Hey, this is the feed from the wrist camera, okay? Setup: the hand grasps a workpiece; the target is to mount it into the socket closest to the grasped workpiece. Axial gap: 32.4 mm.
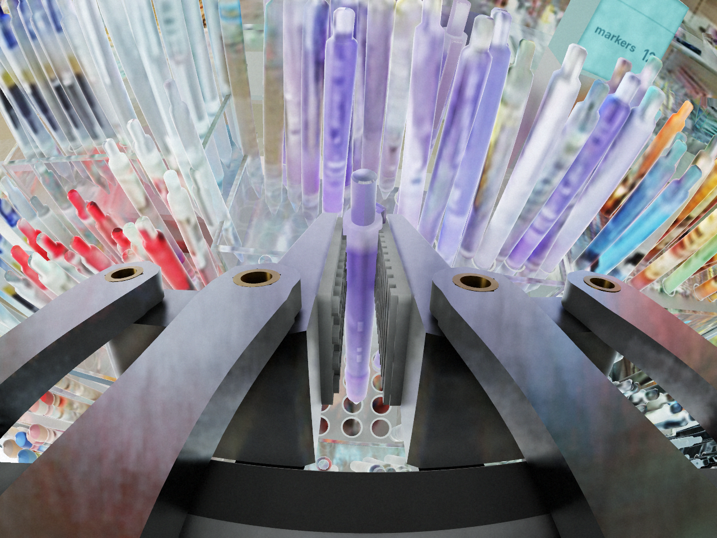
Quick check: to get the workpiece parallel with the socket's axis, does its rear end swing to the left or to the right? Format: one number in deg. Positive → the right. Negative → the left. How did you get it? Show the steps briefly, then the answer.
Lower end at (356, 403)
50 mm back along its center line: (357, 364)
If it were straight, that would be at (364, 389)
The difference has a component of 6.9 px to the left
At about 2.36 px/mm, that's 6.9 / 2.36 = 2.9 mm
Its rear end leans asin(2.9 / 50) = 3° that way, so its lower end points to the right
So: 3

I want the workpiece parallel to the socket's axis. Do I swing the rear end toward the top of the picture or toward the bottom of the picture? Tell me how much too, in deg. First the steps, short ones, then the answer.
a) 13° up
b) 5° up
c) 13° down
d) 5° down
Lower end at (356, 403)
50 mm back along its center line: (357, 364)
If it were straight, that would be at (364, 389)
The difference has a component of 24.9 px toward the top of the picture
At about 2.29 px/mm, that's 24.9 / 2.29 = 10.9 mm
Its rear end leans asin(10.9 / 50) = 13° that way, so its lower end points toward the bottom of the picture
So: c

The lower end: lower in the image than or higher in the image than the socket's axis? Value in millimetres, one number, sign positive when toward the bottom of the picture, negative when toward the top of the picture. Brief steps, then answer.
Lower end at (356, 403), socket at (352, 404)
Gap along the axis ≈ 32.4 mm
Pushed straight in, it lands at (352, 409)
Its miss has a component of 5.0 px toward the bottom of the picture
Scale that way ≈ 1.54 px/mm
Offset = 5.0 / 1.54 = 3.2 mm
So: 3.2

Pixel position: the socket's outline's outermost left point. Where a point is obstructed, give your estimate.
(343, 403)

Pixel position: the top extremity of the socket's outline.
(352, 395)

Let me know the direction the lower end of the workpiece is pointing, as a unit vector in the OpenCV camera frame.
[-0.02, 0.65, 0.76]

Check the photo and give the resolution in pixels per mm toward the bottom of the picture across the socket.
1.5

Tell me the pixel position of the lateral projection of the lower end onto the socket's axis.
(356, 397)
